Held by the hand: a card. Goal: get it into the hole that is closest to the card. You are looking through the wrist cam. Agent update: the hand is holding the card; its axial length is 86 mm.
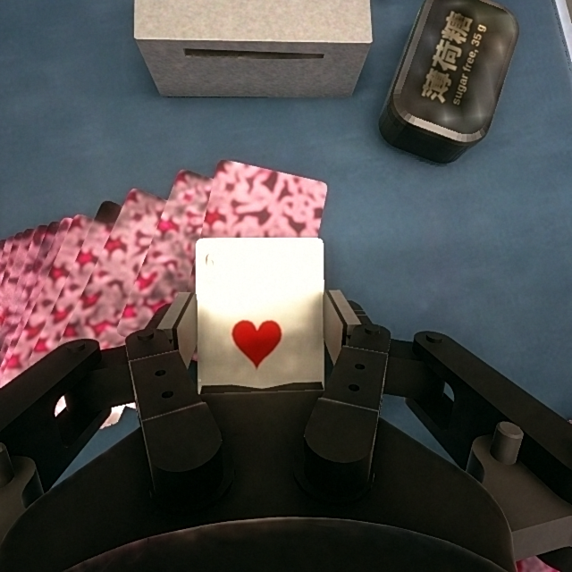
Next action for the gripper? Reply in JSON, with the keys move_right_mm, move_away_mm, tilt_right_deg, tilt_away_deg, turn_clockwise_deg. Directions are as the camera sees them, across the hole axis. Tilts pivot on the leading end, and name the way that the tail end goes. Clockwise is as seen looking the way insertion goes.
{"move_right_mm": -0.2, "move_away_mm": -10.3, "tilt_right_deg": 1, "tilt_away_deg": -8, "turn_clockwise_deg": 0}
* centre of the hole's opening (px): (255, 55)
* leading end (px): (260, 238)
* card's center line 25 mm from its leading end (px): (260, 294)
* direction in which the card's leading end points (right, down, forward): [-0.01, -1.00, -0.04]
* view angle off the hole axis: 51 degrees
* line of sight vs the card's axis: 84 degrees
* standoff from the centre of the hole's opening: 79.0 mm
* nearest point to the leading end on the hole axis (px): (259, 232)
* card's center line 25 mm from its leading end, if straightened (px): (261, 294)
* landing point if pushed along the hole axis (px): (255, 72)
